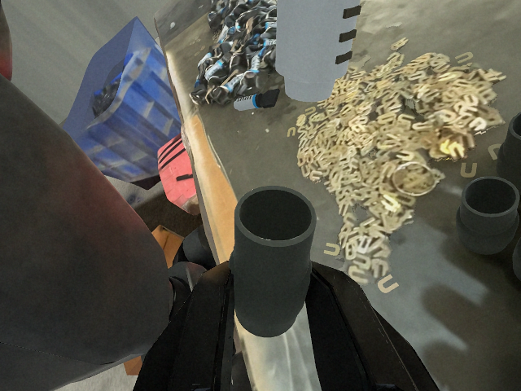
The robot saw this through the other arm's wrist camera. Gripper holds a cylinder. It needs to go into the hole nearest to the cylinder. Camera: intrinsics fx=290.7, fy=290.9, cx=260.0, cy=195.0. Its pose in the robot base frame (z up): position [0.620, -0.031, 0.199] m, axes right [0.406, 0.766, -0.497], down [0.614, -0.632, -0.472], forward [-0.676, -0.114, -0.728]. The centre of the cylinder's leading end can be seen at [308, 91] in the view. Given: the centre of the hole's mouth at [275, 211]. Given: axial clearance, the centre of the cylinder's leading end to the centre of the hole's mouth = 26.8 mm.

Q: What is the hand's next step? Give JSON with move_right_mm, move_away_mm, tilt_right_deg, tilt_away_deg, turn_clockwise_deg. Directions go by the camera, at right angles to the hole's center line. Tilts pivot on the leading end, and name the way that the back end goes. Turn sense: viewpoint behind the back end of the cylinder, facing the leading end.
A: {"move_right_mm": -4.4, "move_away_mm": -10.6, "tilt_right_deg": 2, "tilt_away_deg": 1, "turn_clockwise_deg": 0}
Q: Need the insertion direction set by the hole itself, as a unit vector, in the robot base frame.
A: [0.00, -0.57, -0.82]
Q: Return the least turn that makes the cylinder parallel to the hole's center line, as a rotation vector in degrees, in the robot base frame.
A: [-2, 0, 0]
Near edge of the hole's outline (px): [271, 239]
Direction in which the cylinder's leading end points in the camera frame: [0.01, 0.73, 0.68]
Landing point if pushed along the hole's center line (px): [295, 186]
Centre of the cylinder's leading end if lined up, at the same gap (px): [284, 111]
